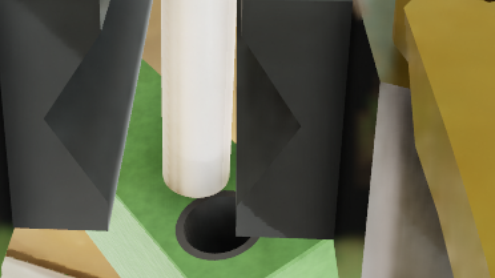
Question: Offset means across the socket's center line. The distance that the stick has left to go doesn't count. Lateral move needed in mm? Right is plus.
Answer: 1.7 mm

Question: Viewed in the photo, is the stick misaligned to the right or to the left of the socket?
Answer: Left

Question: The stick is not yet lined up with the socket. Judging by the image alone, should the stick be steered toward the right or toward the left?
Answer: Toward the right

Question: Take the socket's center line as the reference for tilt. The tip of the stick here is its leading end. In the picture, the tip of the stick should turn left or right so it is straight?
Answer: right

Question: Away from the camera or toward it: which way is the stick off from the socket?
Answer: away

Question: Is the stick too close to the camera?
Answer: No.

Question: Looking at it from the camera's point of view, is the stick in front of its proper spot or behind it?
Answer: behind
